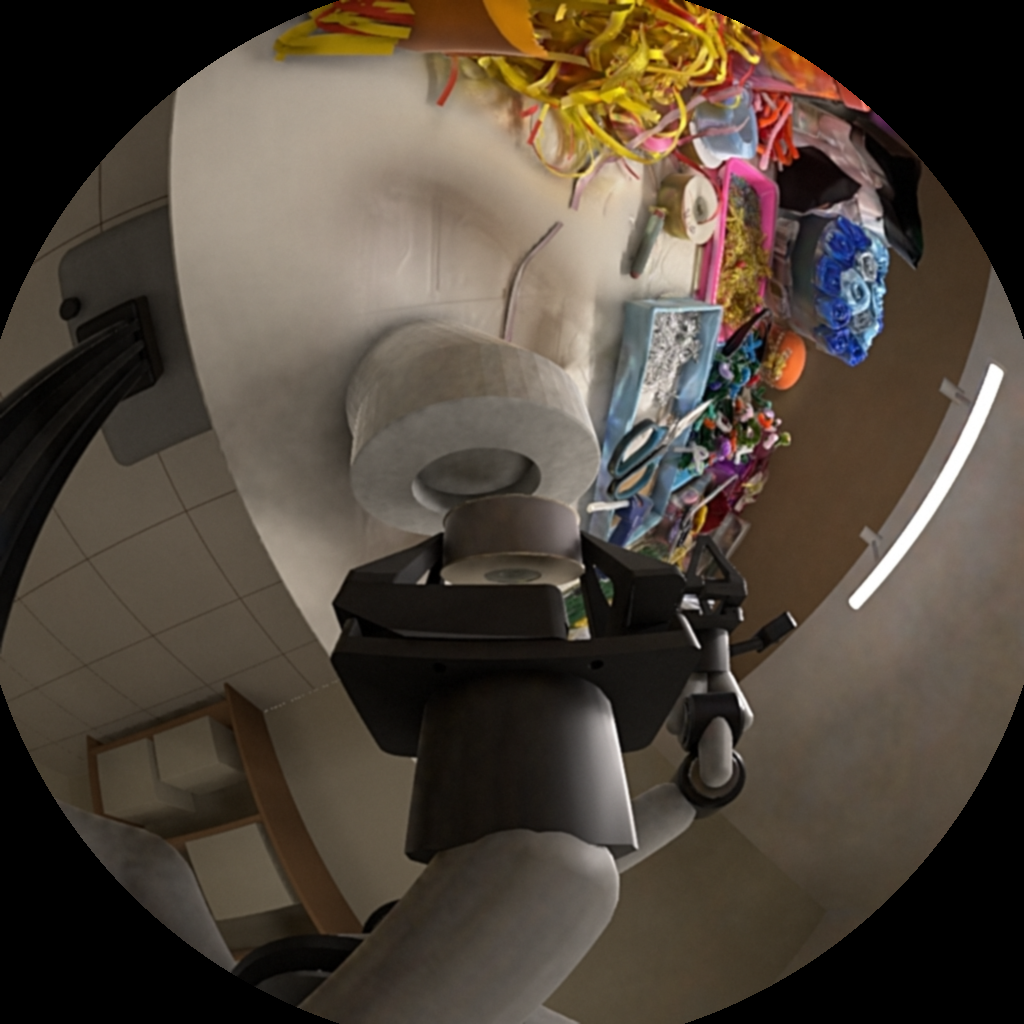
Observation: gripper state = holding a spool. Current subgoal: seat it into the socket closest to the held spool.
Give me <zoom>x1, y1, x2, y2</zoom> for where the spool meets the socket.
<zoom>340, 310, 640, 610</zoom>
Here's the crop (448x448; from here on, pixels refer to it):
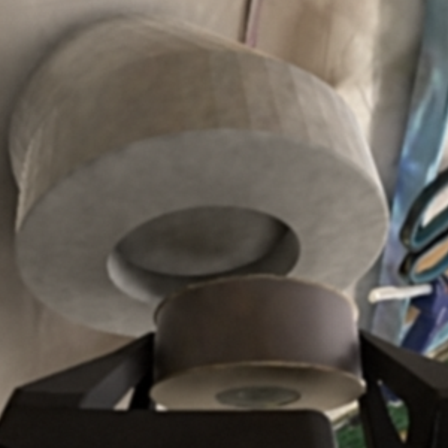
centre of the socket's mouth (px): [205, 264]
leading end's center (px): [255, 321]
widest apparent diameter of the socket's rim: 194 px
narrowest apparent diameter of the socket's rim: 100 px
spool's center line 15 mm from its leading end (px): [256, 363]
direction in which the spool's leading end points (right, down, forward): [-0.02, -0.91, 0.41]
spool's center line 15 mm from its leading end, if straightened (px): [262, 362]
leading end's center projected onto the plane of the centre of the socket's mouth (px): [245, 254]

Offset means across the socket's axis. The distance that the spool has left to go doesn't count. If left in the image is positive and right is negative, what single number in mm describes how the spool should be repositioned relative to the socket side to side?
+15 mm

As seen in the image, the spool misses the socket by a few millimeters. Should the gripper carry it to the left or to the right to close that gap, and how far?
To the left, 15 mm

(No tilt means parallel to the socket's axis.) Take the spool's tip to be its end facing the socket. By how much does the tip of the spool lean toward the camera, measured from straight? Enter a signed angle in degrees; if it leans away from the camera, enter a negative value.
2.1°

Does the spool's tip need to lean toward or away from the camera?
It needs to lean away from the camera.

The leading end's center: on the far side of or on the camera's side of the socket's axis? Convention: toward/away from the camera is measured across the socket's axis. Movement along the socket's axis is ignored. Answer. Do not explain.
camera's side

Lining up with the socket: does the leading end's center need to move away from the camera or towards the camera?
away

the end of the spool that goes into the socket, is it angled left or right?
right

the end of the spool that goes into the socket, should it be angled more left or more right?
left
